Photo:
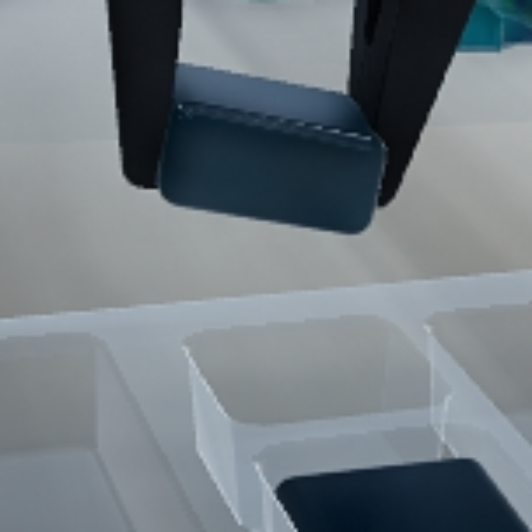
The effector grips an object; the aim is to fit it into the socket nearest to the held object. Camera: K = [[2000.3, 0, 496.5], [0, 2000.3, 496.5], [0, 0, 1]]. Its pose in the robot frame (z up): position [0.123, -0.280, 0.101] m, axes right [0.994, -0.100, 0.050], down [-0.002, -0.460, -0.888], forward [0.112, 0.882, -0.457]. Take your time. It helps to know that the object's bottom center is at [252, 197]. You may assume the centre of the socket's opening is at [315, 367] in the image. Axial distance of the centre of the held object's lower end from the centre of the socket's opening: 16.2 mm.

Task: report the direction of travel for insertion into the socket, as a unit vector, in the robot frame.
[0.00, 0.00, -1.00]
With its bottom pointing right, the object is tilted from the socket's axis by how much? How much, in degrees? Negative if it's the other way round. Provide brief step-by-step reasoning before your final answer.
Bottom at [252, 197]
10 mm back along its center line: [272, 96]
If it were straight, that would be at [252, 96]
The difference has a component of 20.0 px right
At about 10.6 px/mm, that's 20.0 / 10.6 = 1.9 mm
Its tail end leans asin(1.9 / 10) = 11° that way, so its bottom points left
Answer: -11
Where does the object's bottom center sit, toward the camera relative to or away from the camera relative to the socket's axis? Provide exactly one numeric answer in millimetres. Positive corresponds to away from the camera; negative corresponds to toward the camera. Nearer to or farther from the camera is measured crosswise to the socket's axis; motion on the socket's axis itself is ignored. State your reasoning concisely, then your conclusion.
Bottom at [252, 197], socket at [315, 367]
Gap along the axis ≈ 16.2 mm
Pushed straight in, it lands at [253, 350]
Its miss has a component of 15.6 px away from the camera
Scale that way ≈ 3.99 px/mm
Offset = 15.6 / 3.99 = 3.9 mm
Answer: +3.9
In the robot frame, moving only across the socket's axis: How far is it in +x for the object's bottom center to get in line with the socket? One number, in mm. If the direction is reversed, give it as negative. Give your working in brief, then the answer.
Move right ≈ 6.1 mm, along [1.00, -0.01, 0.00]
Move away from the camera ≈ -3.9 mm, along [0.01, 1.00, 0.00]
x: 6.1 × 1.0 + -3.9 × 0.01 = 6.1 mm
Answer: +6.1
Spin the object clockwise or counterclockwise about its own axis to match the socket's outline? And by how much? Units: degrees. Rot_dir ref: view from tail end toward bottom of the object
9° counterclockwise
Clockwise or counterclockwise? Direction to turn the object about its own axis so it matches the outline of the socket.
Counterclockwise
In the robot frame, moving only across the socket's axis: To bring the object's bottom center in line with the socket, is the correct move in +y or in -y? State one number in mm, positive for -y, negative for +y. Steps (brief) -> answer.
Move right ≈ 6.1 mm, along [1.00, -0.01, 0.00]
Move away from the camera ≈ -3.9 mm, along [0.01, 1.00, 0.00]
y: 6.1 × -0.01 + -3.9 × 1.0 = -4.0 mm
Answer: +4.0
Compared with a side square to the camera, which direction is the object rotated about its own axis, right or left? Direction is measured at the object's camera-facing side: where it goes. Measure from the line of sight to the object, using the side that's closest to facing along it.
Right
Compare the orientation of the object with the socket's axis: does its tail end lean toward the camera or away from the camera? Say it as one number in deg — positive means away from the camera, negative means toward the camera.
+5
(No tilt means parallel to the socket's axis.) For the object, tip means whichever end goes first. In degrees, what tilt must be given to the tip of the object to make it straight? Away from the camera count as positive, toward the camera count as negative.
+5°
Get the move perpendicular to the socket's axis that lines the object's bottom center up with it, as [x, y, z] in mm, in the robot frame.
[6.1, -4.0, 0.0]
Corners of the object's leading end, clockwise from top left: [141, 152], [338, 186], [371, 244], [156, 209]
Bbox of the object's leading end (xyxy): [141, 152, 371, 244]
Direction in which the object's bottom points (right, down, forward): [-0.23, 0.90, 0.36]
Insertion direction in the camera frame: [-0.05, 0.89, 0.46]
